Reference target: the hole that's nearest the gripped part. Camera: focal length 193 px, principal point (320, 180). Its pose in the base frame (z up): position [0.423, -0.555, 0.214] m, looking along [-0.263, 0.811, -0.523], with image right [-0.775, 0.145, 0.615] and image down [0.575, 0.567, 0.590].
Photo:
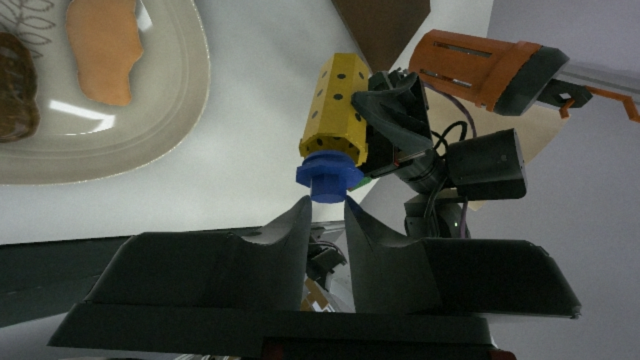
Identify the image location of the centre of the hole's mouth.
(332, 155)
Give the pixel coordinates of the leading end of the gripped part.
(328, 161)
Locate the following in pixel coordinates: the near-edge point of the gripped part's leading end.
(330, 149)
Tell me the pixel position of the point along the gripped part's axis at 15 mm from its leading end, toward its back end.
(328, 180)
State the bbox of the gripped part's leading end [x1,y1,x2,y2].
[304, 149, 353, 171]
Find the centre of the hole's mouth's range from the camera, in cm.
14.7 cm
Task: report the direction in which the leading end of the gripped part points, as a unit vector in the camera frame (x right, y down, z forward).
[0.03, -0.93, 0.36]
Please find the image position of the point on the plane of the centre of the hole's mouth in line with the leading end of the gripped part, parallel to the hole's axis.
(329, 154)
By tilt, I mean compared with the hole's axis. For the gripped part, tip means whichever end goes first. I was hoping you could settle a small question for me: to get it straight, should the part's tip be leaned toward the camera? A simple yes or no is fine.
No
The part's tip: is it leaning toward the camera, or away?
toward
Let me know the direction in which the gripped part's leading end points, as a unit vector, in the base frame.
[-0.66, -0.24, -0.72]
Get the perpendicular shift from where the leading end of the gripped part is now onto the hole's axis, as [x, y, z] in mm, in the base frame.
[-1.3, 0.2, 1.5]
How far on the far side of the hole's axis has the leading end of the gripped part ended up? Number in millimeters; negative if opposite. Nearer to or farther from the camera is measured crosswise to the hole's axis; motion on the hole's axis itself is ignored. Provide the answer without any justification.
0.2
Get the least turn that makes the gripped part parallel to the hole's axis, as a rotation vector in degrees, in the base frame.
[7, 5, -8]
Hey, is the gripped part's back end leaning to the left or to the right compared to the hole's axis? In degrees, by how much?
7° right
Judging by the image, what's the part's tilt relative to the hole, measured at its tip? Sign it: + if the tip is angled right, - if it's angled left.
-7°
